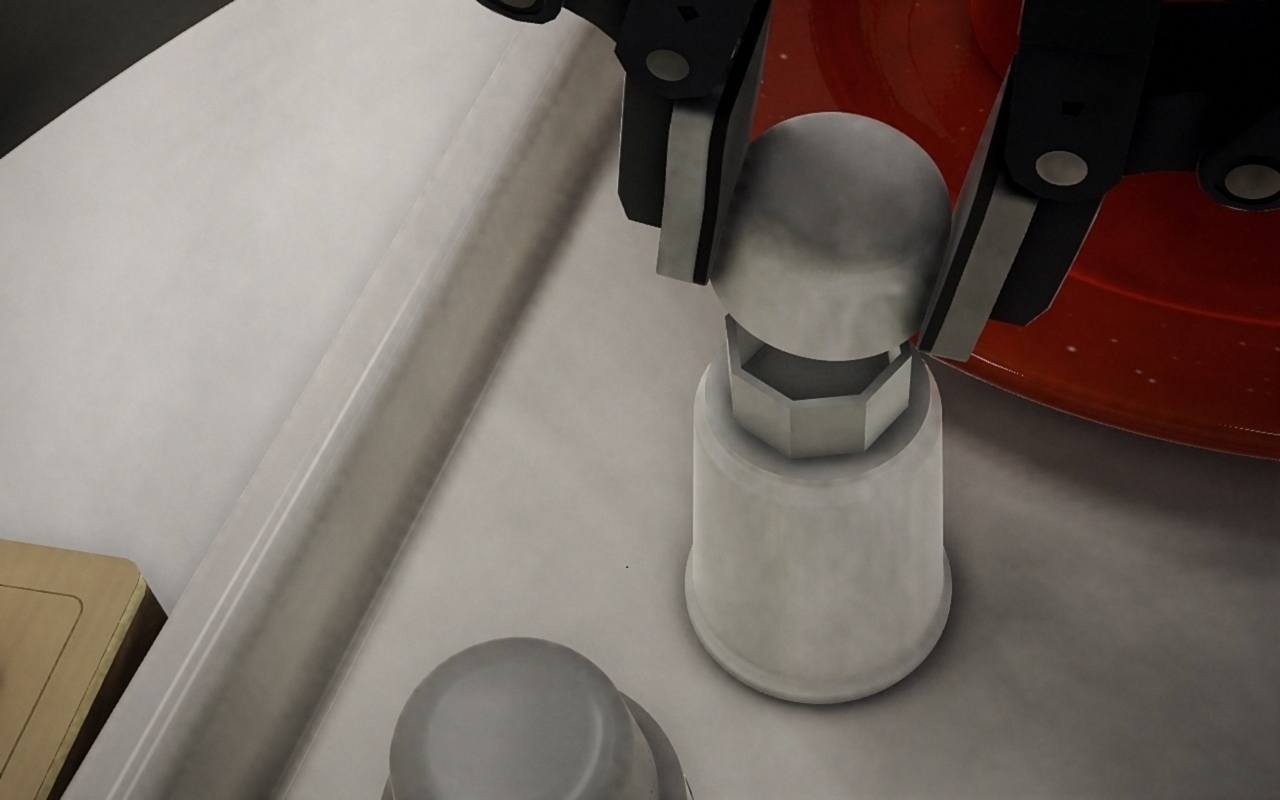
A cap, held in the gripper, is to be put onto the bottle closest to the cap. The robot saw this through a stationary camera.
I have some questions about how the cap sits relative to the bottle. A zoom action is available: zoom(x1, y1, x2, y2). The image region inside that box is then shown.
zoom(630, 110, 980, 460)
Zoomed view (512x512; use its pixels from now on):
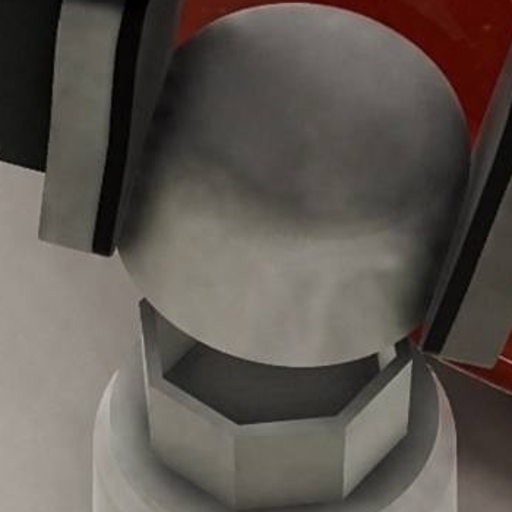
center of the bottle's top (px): x=273, y=329
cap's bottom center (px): x=284, y=220
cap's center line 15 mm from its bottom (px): x=311, y=117
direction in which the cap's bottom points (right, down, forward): [-0.06, 0.52, 0.85]
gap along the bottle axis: 10 mm
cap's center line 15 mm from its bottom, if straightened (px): x=285, y=103
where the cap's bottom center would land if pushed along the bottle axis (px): x=284, y=289
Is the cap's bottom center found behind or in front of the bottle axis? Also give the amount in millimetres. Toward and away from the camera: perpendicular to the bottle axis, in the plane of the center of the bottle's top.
behind, 5 mm
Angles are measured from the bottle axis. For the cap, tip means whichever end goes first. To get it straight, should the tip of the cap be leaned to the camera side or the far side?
Lean it 6° to the camera side.
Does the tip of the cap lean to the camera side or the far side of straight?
It leans to the far side, by 6°.
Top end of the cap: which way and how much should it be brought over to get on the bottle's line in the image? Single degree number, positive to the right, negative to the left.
-9°
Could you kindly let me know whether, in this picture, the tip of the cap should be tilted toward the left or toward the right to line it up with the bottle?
The tip should be tilted toward the right.
